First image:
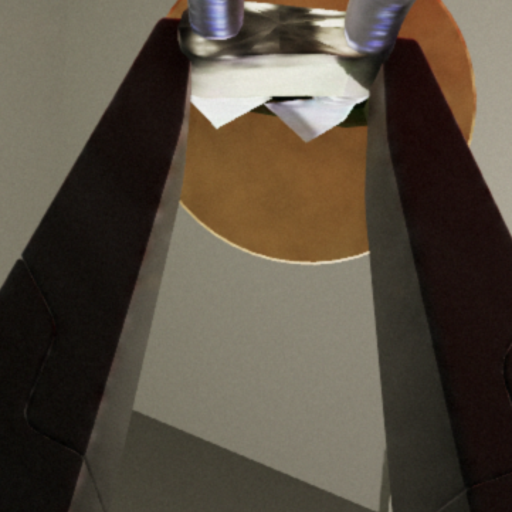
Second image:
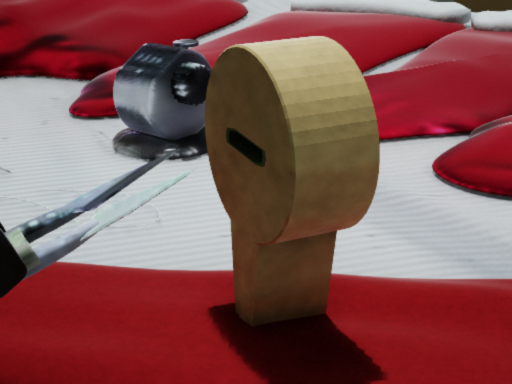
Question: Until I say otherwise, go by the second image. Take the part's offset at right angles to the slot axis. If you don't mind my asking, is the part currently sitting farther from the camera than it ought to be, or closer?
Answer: closer

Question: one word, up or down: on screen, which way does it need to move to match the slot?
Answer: up

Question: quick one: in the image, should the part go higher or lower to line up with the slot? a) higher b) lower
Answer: a

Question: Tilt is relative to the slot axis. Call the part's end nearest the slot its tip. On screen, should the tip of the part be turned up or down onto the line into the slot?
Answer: down

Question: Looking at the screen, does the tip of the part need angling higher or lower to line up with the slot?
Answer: Lower

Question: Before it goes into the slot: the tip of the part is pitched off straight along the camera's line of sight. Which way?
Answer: Toward the lens

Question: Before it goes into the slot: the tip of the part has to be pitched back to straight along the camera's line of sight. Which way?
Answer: Away from the lens
